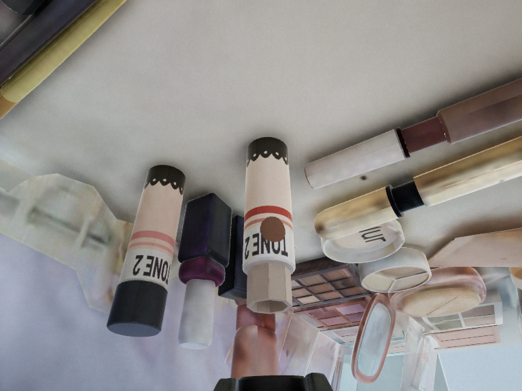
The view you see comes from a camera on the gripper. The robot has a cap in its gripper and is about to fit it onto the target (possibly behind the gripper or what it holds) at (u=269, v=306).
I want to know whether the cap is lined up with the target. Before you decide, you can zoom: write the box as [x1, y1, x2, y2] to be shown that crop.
[180, 221, 350, 391]
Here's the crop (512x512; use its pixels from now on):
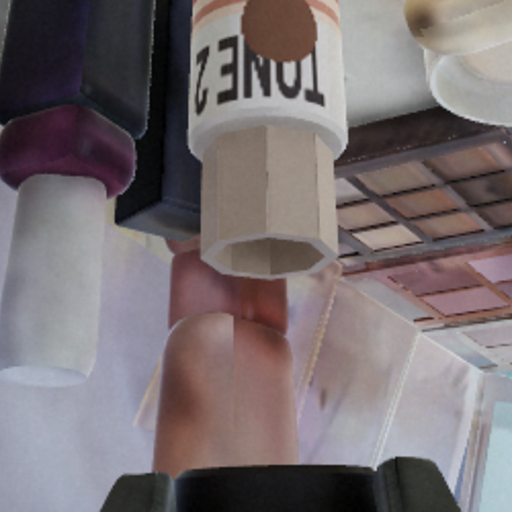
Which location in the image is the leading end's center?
[276, 470]
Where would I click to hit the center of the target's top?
[269, 257]
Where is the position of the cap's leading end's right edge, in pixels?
[379, 468]
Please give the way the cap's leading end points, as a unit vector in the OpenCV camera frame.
[-0.02, -0.86, 0.51]
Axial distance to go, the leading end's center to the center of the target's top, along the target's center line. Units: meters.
0.0216 m
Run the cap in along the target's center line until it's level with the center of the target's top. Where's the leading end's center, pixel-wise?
[272, 247]
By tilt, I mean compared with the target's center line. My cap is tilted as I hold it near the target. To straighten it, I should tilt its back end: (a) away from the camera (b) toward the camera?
b
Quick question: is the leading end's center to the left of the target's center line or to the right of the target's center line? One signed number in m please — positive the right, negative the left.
0.0004
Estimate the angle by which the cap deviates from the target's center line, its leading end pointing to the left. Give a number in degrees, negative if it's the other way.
1
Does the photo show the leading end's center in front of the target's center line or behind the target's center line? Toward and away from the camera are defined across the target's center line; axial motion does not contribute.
In front
